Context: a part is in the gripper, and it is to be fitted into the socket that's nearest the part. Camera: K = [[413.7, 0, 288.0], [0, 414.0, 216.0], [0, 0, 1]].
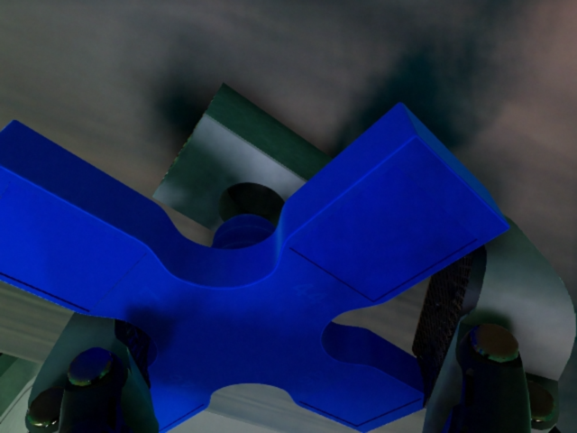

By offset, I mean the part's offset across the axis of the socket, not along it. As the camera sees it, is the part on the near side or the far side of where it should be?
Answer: the far side
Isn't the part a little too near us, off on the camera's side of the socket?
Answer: No
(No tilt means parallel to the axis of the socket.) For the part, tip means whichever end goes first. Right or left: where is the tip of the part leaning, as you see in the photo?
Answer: left
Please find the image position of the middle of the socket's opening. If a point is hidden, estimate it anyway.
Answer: [252, 211]
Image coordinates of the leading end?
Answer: [249, 232]
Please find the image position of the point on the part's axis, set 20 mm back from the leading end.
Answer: [245, 280]
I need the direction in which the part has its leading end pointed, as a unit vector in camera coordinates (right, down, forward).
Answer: [-0.01, -0.65, 0.76]
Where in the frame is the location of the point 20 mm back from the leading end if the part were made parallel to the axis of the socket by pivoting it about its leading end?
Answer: [236, 279]
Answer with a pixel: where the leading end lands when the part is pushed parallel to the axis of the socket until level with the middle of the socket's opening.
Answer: [252, 223]
